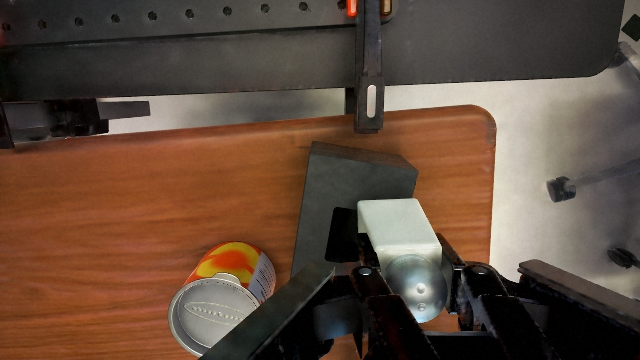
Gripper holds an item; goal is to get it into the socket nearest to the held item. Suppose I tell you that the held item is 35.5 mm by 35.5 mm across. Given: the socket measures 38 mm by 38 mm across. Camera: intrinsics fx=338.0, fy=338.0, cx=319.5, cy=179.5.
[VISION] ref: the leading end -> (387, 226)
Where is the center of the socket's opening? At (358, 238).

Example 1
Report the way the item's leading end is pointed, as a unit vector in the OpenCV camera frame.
[0.03, -0.25, 0.97]
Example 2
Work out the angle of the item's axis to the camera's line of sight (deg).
24°
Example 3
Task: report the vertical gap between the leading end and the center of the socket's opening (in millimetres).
9.1 mm
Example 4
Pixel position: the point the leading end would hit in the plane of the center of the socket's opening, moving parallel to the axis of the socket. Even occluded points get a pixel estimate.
(384, 221)
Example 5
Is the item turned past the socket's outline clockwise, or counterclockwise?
counterclockwise
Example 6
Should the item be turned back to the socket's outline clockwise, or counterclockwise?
clockwise
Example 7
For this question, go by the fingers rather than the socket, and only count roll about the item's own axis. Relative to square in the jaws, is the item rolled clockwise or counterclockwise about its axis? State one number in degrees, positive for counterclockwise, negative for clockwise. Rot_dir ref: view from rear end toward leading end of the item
2
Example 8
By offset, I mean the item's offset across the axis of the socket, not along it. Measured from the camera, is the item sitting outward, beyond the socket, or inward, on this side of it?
Inward
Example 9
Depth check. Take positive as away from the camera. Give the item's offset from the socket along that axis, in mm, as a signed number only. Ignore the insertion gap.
-6.0
